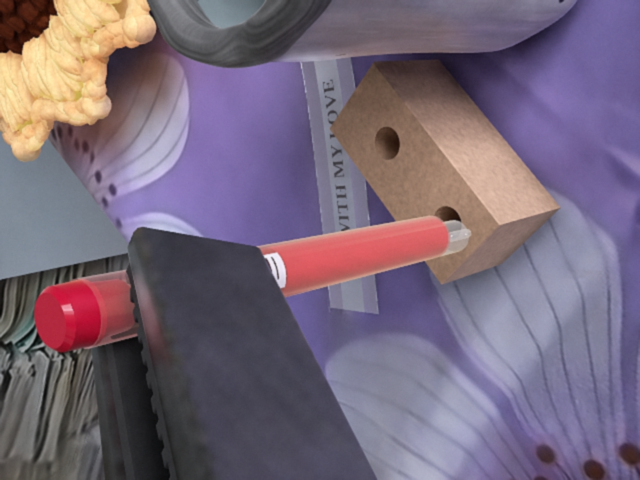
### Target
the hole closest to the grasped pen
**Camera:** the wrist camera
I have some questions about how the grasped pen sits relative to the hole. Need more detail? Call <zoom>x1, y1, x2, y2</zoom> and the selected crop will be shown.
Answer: <zoom>360, 140, 550, 330</zoom>
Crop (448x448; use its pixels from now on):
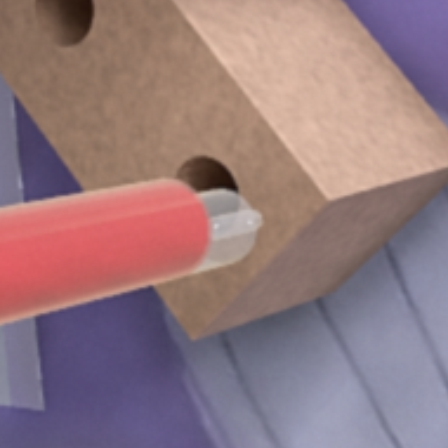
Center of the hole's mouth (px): (205, 197)
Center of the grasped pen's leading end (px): (256, 218)
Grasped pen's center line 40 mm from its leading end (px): (51, 265)
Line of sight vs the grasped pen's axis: 29 degrees
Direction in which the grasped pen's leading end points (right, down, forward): [0.63, -0.12, 0.77]
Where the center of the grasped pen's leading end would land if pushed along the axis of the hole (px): (269, 215)
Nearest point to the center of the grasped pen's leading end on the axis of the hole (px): (192, 200)
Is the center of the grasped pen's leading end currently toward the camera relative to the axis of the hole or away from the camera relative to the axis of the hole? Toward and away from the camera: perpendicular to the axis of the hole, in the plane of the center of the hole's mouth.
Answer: Toward
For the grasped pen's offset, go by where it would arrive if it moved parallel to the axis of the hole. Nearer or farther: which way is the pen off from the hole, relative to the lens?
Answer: Nearer
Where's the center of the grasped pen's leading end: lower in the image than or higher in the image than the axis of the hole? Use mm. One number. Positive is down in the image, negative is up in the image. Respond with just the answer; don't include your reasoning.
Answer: +3.9
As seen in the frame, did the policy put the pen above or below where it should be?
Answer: Below
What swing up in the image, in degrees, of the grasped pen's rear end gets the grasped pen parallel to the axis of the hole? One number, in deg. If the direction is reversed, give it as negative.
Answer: -2
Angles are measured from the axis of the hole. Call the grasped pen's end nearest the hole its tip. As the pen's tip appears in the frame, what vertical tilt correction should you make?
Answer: Tip tilted up
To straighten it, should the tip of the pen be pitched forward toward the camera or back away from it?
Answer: The tip should be pitched forward toward the camera.
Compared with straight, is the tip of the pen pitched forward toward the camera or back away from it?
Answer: The tip is pitched back away from the camera.
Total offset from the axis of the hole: 8.9 mm
